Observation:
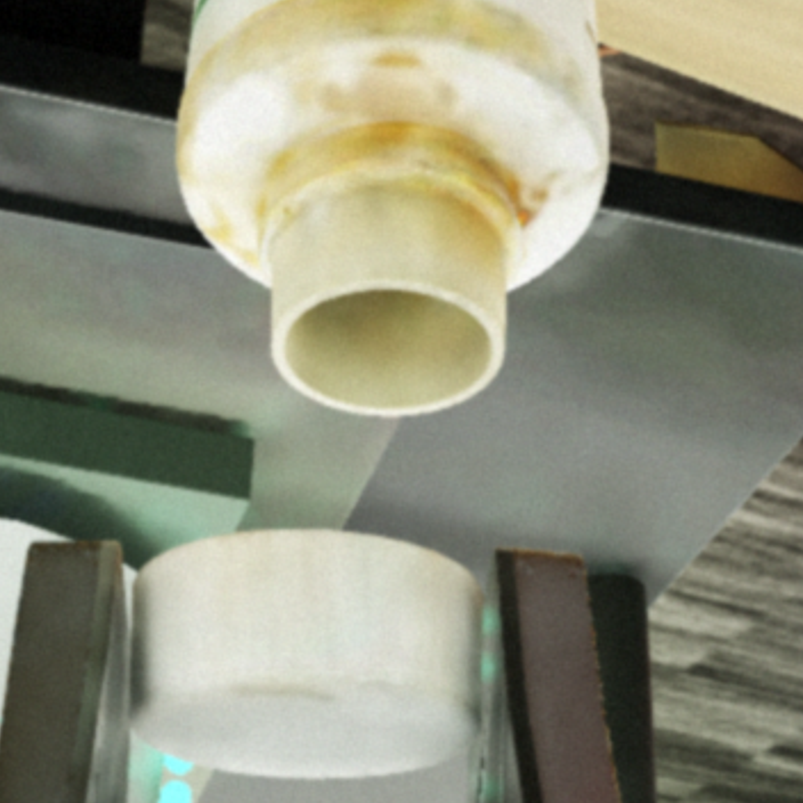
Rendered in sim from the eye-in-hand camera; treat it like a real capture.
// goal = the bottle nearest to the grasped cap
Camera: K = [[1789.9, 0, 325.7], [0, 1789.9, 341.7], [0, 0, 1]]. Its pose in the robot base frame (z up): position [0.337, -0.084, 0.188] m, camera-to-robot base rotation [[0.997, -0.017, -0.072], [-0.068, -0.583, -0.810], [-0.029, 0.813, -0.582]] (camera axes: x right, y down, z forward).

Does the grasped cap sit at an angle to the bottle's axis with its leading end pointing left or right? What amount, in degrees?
1° left
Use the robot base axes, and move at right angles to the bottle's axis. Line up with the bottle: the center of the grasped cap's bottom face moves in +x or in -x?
+x
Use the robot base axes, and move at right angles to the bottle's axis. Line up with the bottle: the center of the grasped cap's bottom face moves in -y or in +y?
-y
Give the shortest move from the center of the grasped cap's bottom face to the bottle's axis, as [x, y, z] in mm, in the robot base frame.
[5.5, -10.0, 0.0]
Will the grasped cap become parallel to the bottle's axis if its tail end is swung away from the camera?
no
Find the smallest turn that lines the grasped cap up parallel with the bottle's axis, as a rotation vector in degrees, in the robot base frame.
[-8, 0, 0]
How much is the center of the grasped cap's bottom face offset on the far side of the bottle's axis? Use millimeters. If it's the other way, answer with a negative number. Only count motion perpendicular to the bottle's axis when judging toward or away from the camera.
-9.6
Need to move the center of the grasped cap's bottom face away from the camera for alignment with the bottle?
yes
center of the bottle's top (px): x=387, y=353
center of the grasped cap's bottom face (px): x=307, y=591
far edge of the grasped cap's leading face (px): x=309, y=647
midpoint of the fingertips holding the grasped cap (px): x=304, y=607
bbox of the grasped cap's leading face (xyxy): [133, 524, 482, 647]
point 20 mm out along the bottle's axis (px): x=385, y=546
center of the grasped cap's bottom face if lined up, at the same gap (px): x=384, y=648
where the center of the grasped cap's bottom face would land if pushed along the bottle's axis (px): x=319, y=288
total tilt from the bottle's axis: 8°
